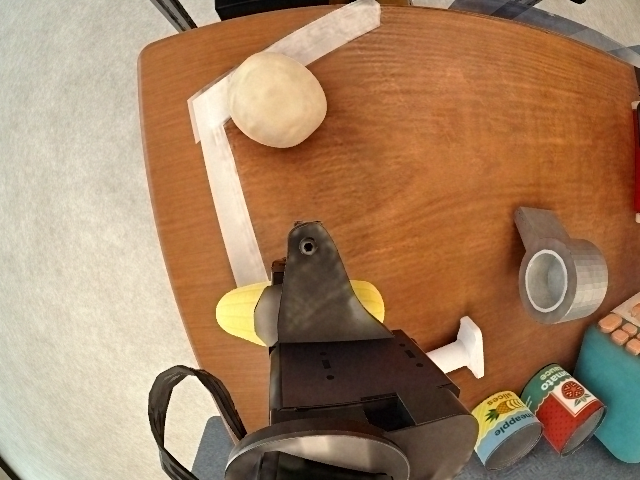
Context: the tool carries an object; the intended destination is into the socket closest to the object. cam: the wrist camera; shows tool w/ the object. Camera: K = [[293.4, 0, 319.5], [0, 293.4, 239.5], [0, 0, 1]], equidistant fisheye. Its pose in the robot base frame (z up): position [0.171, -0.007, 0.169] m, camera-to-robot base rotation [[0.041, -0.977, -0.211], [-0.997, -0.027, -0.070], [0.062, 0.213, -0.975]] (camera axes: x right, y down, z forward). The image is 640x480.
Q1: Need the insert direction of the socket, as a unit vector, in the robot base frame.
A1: [0.00, -1.00, 0.00]

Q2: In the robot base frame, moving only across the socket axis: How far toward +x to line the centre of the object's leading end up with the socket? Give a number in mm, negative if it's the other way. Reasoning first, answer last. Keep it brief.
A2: Move toward the bottom of the picture ≈ -10.7 mm, along [-0.92, 0.00, 0.40]
Move further from the camera ≈ -7.4 mm, along [-0.40, 0.00, -0.92]
x: -10.7 × -0.92 + -7.4 × -0.4 = 12.8 mm
So: +12.8

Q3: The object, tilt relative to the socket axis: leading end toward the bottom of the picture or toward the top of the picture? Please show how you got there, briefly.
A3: Leading end at (384, 309)
50 mm back along its center line: (284, 313)
If it were straight, that would be at (281, 309)
The difference has a component of 4.9 px toward the bottom of the picture
At about 2.01 px/mm, that's 4.9 / 2.01 = 2.4 mm
Its rear end leans asin(2.4 / 50) = 3° that way, so its leading end points toward the top of the picture
So: up

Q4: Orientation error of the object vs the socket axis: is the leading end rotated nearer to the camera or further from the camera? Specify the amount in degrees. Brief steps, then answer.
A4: If it were straight, the object would be seen about 73° from end-on
It's seen about 85° from end-on
Its rear end leans 85 - 73 = 12° further from the camera, so its leading end points nearer to the camera
So: 12° nearer

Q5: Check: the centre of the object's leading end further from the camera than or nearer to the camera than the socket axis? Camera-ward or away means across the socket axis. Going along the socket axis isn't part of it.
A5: further
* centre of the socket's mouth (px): (545, 281)
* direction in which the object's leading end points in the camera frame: [0.99, -0.06, -0.11]
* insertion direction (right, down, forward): [1.00, 0.03, 0.07]
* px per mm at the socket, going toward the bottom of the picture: 1.6
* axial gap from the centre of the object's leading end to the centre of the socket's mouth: 106.3 mm
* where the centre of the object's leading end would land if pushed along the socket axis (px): (537, 298)
